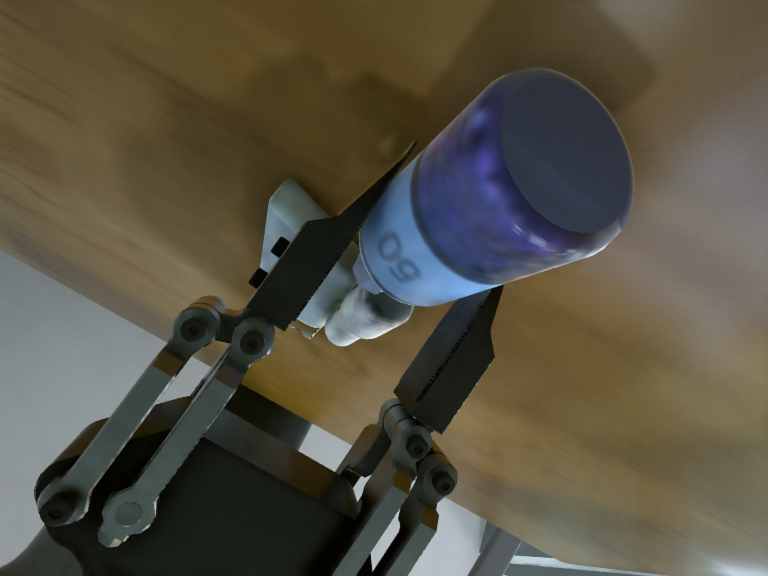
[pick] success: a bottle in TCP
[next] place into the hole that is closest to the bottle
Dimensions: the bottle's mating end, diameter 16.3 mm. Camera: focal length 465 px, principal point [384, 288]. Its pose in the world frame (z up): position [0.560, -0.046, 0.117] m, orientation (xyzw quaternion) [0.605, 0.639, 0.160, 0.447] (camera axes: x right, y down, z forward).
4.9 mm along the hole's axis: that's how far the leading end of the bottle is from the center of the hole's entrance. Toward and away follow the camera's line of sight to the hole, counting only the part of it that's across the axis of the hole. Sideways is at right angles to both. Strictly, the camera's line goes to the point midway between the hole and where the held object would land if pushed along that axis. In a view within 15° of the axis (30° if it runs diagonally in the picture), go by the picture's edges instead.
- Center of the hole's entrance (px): [391, 296]
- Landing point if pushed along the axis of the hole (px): [368, 276]
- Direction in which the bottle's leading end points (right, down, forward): [-0.39, 0.19, 0.90]
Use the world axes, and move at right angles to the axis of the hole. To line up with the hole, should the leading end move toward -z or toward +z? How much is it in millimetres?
+z, 1.7 mm
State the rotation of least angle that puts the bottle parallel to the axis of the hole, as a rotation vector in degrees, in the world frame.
[-7, -8, -1]
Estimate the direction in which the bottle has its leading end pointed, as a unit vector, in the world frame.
[0.76, -0.62, -0.20]
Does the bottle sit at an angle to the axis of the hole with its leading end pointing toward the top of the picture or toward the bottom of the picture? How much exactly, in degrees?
Up, 4 deg
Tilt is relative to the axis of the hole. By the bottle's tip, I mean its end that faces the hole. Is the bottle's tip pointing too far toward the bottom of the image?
No
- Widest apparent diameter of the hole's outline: 49 px
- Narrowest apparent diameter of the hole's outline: 40 px
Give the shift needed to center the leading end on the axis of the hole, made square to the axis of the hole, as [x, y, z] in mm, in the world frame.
[7.5, 8.9, 1.7]
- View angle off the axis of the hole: 36 deg
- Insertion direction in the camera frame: [-0.48, 0.33, 0.81]
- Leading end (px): [374, 271]
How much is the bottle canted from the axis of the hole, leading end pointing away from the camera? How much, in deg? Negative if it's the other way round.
10
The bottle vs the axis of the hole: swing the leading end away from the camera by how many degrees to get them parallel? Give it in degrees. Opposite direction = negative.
-10
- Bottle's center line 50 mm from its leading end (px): [442, 230]
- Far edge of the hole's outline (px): [406, 285]
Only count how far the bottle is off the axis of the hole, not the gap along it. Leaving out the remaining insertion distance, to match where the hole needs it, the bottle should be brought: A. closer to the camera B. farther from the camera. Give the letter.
B
